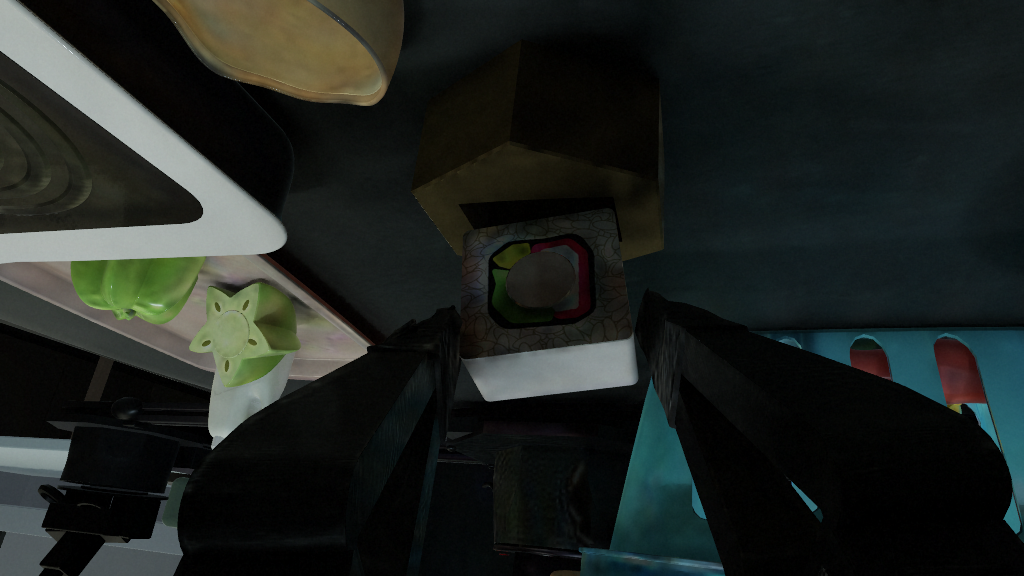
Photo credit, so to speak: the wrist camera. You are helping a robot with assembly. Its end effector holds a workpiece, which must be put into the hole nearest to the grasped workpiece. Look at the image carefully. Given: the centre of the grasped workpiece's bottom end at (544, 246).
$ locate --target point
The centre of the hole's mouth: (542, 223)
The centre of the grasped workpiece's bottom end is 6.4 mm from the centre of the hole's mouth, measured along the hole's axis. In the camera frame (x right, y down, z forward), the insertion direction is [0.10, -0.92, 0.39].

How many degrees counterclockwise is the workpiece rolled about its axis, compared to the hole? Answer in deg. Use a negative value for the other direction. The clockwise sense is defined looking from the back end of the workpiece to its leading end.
-2

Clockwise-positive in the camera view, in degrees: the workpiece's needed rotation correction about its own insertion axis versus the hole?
-2°

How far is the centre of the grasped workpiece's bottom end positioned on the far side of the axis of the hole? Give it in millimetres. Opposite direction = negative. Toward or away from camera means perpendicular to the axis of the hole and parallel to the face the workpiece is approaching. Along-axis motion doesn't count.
0.2

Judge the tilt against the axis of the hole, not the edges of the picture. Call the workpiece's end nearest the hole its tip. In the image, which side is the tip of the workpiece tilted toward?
Left

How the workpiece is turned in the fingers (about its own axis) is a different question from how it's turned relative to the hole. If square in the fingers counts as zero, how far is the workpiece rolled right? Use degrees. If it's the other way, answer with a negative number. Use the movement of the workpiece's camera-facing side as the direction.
-11

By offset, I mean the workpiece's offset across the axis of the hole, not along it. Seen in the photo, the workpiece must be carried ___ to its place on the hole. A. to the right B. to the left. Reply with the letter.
B

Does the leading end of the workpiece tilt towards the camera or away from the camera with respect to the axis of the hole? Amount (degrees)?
Away, 13 degrees

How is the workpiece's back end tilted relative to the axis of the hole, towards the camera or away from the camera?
Towards

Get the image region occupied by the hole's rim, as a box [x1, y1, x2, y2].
[457, 195, 622, 246]

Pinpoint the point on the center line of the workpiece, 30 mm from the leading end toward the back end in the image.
(551, 348)

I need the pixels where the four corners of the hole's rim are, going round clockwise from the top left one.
(457, 203), (613, 195), (622, 242), (484, 246)

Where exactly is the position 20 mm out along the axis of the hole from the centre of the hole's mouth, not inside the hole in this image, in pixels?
(536, 294)

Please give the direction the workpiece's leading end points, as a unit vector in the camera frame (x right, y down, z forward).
[-0.02, -0.81, 0.59]

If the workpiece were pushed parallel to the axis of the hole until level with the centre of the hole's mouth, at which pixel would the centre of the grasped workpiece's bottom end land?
(546, 224)

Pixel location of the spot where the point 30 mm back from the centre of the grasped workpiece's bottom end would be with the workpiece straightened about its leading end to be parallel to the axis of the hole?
(534, 359)
